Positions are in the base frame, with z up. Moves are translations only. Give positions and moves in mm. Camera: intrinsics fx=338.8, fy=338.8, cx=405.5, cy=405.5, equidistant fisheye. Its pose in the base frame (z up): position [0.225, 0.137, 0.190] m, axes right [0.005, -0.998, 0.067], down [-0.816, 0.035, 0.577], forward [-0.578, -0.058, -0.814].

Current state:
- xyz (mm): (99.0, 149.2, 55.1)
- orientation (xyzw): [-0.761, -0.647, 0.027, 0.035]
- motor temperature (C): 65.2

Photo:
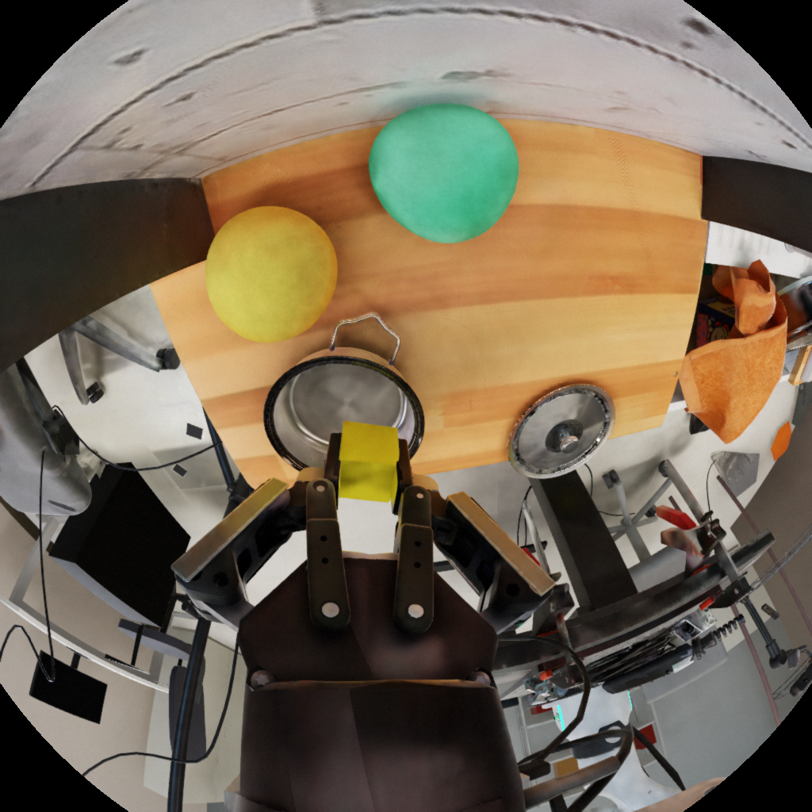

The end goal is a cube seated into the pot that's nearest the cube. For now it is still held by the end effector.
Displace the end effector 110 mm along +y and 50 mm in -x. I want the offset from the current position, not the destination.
(-50.0, 110.0, 0.0)
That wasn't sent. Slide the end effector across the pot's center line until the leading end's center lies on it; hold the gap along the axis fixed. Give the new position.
(93.8, 164.7, 55.1)
